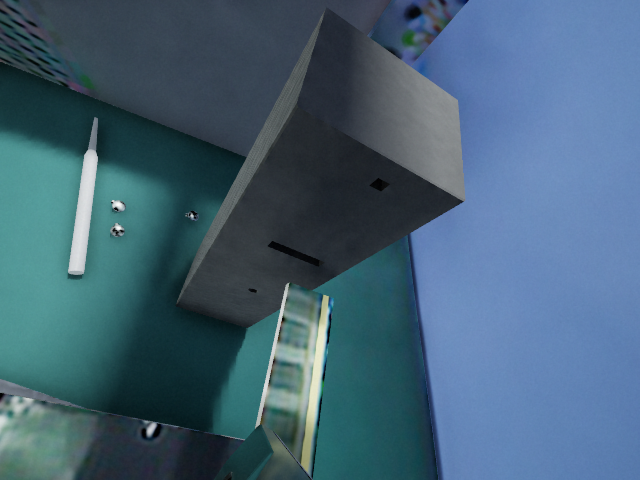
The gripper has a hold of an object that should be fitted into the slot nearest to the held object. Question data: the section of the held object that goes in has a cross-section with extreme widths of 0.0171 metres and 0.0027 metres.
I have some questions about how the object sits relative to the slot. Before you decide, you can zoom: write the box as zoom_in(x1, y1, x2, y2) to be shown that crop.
zoom_in(150, 160, 470, 480)
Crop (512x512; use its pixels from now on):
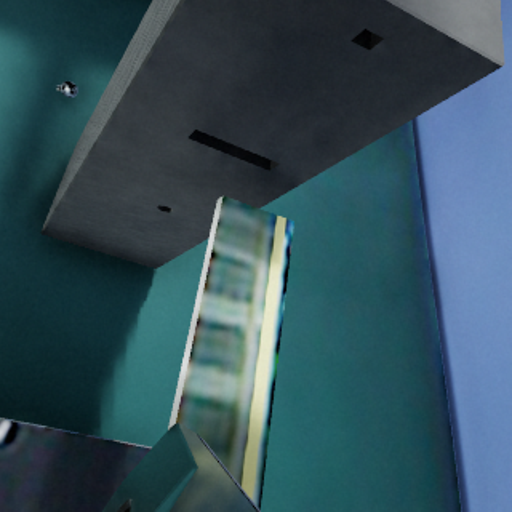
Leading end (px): (256, 210)
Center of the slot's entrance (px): (234, 151)
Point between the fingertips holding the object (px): (226, 509)
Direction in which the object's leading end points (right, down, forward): [0.13, -0.82, 0.56]
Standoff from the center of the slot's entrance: 8.3 mm
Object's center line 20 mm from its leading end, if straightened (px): (238, 307)
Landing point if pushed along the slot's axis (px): (263, 175)
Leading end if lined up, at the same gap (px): (225, 187)

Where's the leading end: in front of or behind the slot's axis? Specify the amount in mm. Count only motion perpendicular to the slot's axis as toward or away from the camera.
8.2 mm behind

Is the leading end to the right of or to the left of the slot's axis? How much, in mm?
7.0 mm right

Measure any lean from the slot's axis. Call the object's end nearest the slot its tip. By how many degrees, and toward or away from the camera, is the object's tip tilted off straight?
3.5 degrees, away from the camera.

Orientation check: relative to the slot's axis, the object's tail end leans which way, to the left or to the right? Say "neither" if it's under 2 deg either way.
neither

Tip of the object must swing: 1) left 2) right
2
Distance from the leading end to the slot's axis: 10.8 mm
